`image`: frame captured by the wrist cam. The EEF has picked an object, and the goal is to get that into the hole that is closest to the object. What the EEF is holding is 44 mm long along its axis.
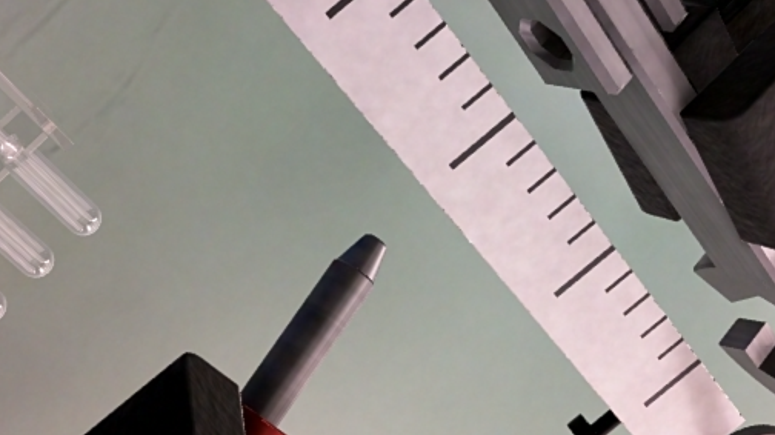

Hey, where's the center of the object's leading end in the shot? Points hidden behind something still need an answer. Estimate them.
(377, 239)
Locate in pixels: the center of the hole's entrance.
(547, 44)
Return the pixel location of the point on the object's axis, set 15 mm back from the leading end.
(293, 359)
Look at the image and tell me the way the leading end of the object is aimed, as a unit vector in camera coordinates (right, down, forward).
[0.56, -0.80, 0.21]
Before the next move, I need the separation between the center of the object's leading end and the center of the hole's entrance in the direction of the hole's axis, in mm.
24.8
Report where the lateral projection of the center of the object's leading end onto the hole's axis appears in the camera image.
(388, 221)
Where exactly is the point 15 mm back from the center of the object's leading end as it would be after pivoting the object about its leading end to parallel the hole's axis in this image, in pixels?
(279, 347)
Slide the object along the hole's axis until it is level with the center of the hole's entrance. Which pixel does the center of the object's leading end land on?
(527, 73)
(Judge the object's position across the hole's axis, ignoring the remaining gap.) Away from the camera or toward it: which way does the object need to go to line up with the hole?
toward
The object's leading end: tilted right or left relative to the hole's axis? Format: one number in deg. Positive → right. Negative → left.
-7
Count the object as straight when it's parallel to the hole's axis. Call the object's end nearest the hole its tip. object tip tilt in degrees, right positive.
-7
